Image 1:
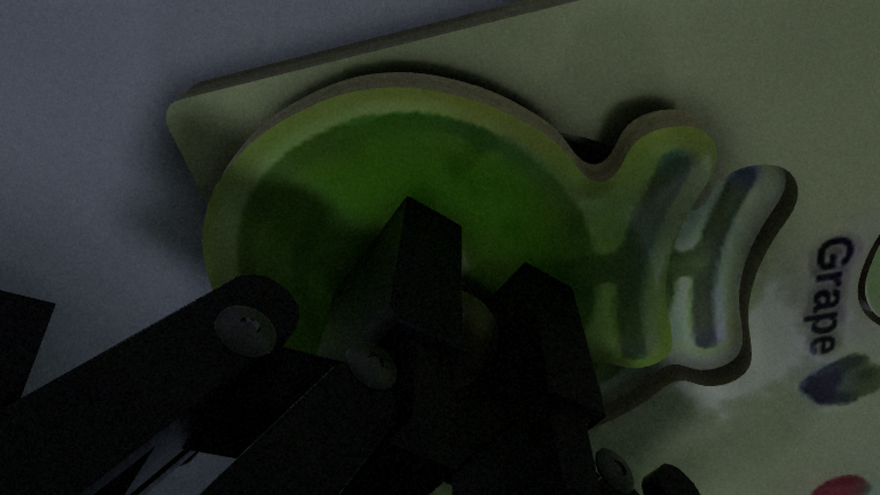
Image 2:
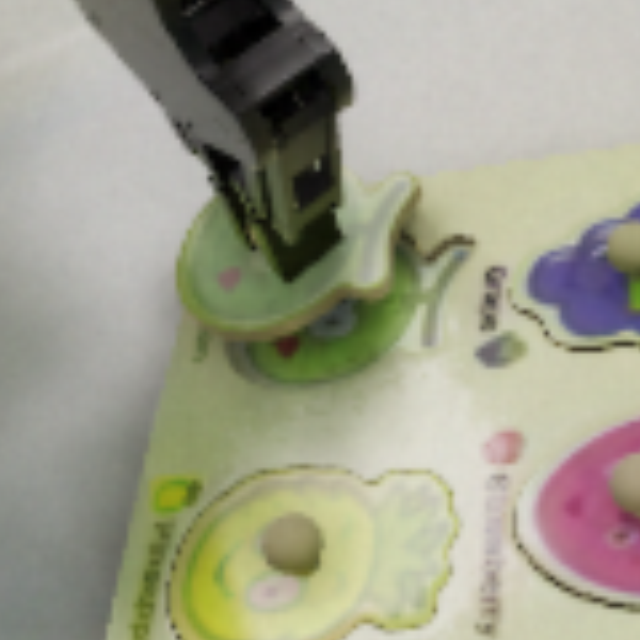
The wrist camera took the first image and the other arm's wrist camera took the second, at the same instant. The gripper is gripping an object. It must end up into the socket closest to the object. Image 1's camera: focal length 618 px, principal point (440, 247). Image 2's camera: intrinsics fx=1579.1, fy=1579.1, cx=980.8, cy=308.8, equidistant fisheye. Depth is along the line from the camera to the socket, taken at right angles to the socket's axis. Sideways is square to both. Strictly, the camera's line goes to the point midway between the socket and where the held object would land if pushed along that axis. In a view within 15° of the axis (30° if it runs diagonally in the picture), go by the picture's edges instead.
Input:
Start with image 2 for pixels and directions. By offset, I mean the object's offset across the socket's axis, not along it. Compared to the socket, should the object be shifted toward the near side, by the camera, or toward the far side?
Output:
Toward the near side, 18 mm.
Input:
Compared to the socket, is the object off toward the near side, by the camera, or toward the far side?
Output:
Toward the far side, 18 mm.
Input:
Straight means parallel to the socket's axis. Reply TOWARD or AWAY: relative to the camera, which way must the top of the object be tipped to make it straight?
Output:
AWAY
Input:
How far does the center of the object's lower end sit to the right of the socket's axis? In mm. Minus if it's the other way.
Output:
-6
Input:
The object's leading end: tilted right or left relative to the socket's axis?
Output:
right
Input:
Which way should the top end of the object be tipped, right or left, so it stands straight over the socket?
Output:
It should be tipped right.
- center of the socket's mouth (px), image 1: (568, 302)
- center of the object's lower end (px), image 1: (462, 262)
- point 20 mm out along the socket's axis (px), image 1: (590, 407)
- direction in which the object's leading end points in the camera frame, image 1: [0.02, -0.61, 0.79]
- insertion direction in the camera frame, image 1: [0.04, -0.54, 0.84]
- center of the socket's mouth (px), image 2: (349, 297)
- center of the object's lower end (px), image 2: (302, 245)
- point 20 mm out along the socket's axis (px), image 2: (323, 234)
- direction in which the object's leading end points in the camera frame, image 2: [0.02, 0.63, 0.78]
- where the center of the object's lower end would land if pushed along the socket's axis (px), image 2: (309, 263)
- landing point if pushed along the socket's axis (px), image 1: (462, 238)
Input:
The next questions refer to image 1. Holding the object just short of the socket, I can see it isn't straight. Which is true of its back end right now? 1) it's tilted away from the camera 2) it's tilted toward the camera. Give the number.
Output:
1
